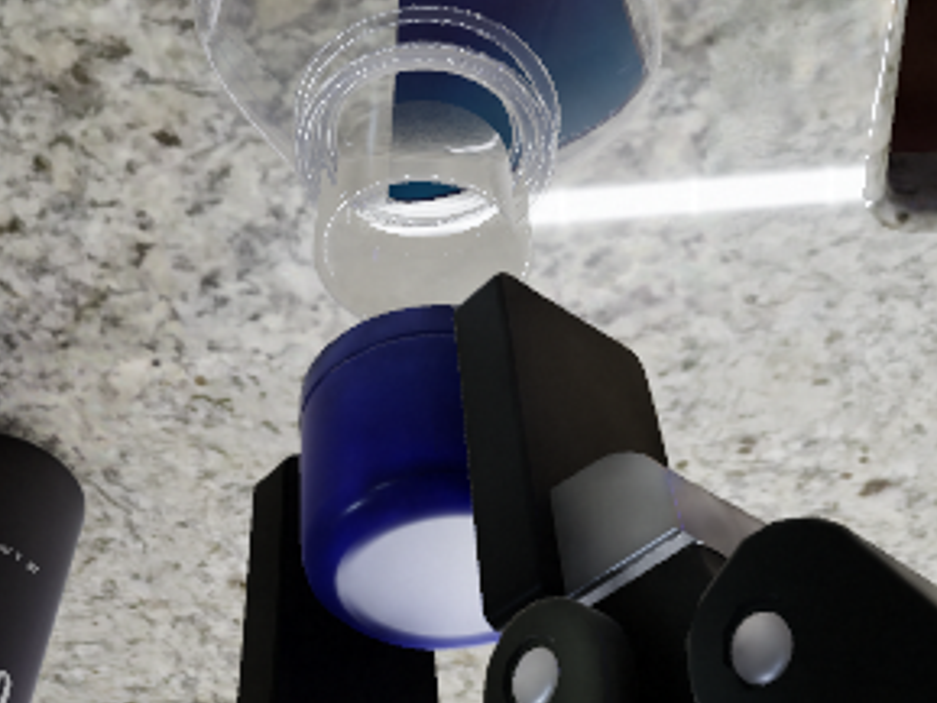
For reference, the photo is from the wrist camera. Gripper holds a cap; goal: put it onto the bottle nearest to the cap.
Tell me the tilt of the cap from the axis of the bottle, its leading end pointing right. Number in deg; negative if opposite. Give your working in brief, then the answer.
Leading end at (432, 399)
20 mm back along its center line: (449, 550)
If it were straight, that would be at (431, 549)
The difference has a component of 17.3 px right
At about 9.9 px/mm, that's 17.3 / 9.9 = 1.7 mm
Its tail end leans asin(1.7 / 20) = 5° that way, so its leading end points left
So: -5
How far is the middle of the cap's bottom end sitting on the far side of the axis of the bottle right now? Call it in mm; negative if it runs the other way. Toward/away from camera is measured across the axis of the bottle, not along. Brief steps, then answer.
Leading end at (432, 399), bottle at (422, 256)
Gap along the axis ≈ 8.3 mm
Pushed straight on, it lands at (432, 347)
Its miss has a component of 90.9 px farther from the camera
Scale that way ≈ 6.23 px/mm
Offset = 90.9 / 6.23 = 14.6 mm
So: +14.6
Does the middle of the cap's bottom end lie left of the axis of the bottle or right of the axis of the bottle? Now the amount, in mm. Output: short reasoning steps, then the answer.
Leading end at (432, 399), bottle at (422, 256)
Gap along the axis ≈ 8.3 mm
Pushed straight on, it lands at (432, 347)
Its miss has a component of 11.1 px right
Scale that way ≈ 8.51 px/mm
Offset = 11.1 / 8.51 = 1.3 mm
So: 1.3 mm right
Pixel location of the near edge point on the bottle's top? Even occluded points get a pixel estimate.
(422, 167)
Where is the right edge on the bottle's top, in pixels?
(534, 258)
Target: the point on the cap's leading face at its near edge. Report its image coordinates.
(433, 302)
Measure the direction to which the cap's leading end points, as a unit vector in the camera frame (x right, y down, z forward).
[-0.01, -0.58, 0.82]
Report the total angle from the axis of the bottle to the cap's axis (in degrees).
5
